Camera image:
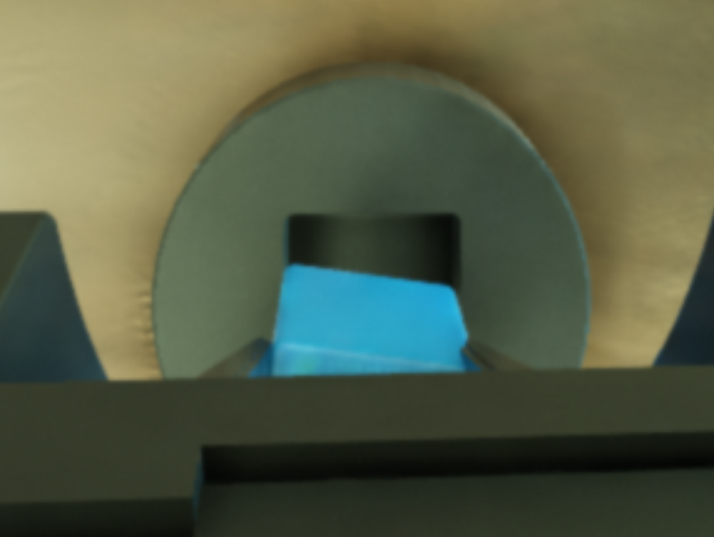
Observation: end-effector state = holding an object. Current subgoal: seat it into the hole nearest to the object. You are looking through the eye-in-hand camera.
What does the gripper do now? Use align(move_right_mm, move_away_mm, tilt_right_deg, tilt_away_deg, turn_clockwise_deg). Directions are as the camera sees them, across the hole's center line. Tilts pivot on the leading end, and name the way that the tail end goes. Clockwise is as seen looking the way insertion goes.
align(2.7, -1.6, -1, 0, -9)
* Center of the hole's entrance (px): (372, 301)
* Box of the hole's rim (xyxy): [281, 212, 461, 391]
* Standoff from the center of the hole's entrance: 18 mm
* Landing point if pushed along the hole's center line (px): (358, 310)
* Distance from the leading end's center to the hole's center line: 3 mm
